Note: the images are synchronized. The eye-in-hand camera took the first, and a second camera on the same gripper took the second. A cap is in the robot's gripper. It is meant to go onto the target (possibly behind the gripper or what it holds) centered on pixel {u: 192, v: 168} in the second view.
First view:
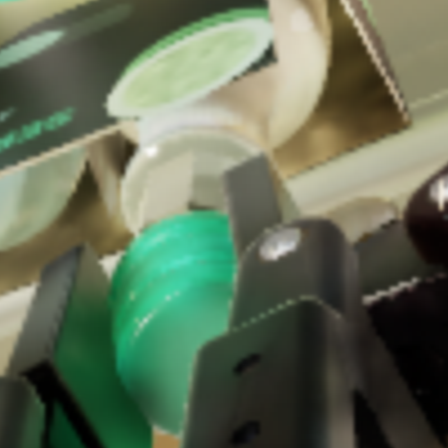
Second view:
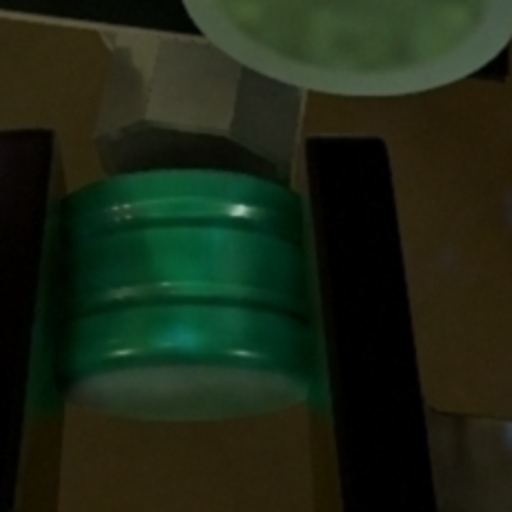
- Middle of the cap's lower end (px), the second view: (181, 217)
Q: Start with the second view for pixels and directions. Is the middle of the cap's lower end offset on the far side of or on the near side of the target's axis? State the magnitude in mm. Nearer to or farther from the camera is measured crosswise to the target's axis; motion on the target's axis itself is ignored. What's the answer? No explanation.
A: 0.4 mm to the far side
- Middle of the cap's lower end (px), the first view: (197, 287)
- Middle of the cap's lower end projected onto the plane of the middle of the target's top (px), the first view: (198, 264)
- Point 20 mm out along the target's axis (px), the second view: (156, 367)
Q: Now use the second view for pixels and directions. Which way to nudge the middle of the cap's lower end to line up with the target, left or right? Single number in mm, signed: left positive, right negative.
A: -0.2
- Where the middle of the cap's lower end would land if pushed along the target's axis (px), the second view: (190, 170)
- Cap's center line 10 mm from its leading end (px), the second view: (181, 318)
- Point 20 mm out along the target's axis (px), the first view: (193, 360)
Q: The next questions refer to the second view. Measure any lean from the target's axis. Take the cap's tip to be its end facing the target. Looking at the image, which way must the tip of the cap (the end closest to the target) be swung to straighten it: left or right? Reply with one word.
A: right
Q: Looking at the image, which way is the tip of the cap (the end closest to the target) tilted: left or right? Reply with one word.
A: left
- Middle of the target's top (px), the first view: (199, 261)
